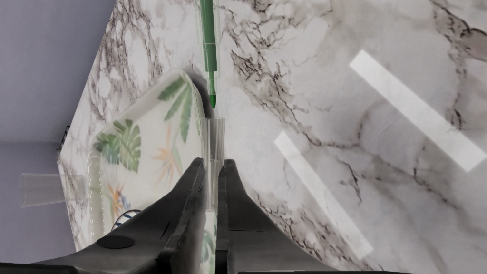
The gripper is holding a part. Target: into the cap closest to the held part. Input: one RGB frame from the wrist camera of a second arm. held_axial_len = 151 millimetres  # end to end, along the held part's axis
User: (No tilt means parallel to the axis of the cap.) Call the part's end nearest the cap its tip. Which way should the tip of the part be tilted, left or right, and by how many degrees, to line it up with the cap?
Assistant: Left, 5 degrees

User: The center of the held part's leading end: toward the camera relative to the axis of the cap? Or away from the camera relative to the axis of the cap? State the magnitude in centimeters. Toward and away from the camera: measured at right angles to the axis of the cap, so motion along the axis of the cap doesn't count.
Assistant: Can't tell exactly from this view: probably between 1.20 cm toward and 1.00 cm away. A closer look or another angle would help.

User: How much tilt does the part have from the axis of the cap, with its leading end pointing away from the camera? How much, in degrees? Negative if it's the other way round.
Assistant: 8

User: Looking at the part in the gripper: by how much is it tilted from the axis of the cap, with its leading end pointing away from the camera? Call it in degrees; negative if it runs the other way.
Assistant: 8
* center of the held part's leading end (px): (213, 108)
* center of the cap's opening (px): (213, 118)
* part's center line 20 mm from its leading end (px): (210, 61)
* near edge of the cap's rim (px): (213, 119)
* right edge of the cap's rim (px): (223, 118)
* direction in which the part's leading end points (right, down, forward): [0.04, 0.96, 0.28]
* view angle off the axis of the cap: 85 deg
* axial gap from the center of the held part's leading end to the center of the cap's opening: 0.42 cm
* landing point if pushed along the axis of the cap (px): (213, 118)
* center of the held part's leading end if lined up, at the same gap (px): (213, 108)
